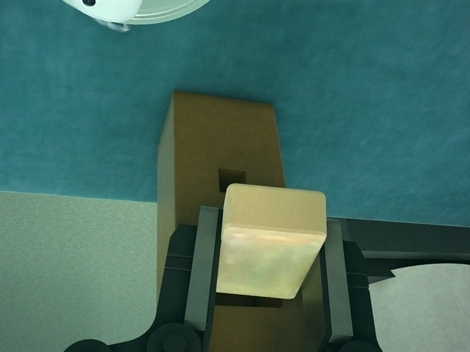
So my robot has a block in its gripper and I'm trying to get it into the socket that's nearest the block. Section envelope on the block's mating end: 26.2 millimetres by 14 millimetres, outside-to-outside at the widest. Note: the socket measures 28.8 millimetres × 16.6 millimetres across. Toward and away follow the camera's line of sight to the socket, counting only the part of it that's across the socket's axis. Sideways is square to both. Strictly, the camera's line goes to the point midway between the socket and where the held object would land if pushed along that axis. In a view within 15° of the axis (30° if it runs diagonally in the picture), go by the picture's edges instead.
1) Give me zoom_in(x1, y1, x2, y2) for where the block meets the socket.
zoom_in(120, 142, 330, 352)
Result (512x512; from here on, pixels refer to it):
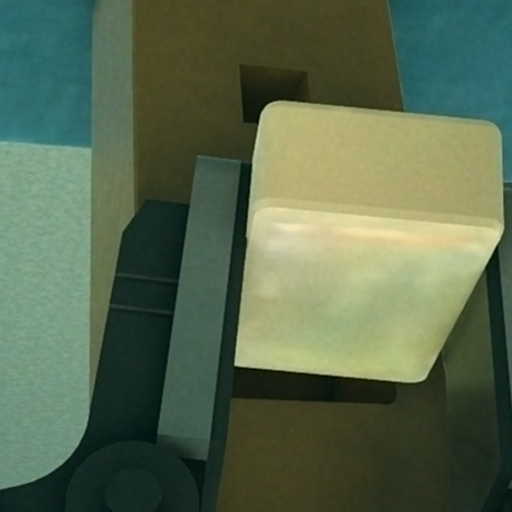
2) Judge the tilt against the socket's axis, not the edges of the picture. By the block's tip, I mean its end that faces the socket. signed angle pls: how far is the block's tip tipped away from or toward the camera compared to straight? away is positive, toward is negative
+7°
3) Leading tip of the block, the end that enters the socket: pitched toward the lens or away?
Away
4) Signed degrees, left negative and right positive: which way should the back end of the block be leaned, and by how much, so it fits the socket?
+7°
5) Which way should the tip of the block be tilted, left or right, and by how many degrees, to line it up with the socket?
Left, 7 degrees
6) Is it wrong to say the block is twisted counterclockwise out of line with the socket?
Yes
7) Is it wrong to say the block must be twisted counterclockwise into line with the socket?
No
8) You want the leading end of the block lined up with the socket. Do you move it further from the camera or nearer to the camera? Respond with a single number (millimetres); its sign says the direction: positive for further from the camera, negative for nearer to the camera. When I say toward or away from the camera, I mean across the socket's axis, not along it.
7.5
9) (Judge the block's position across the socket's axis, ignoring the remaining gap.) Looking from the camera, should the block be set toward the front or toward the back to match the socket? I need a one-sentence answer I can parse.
It should be set toward the back.
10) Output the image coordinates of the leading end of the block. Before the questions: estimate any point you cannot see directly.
[324, 329]
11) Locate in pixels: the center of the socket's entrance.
[298, 347]
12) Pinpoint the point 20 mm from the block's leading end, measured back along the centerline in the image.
[346, 259]
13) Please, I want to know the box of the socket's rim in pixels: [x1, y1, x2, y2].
[198, 289, 398, 405]
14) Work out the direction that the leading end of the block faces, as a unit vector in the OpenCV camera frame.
[-0.10, 0.57, 0.82]
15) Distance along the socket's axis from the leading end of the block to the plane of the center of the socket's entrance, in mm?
19.8 mm
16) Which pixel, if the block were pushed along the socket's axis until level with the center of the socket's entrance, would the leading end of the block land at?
[282, 392]
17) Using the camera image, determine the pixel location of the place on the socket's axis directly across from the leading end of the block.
[339, 282]
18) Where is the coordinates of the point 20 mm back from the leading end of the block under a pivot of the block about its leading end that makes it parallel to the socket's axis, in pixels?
[374, 254]
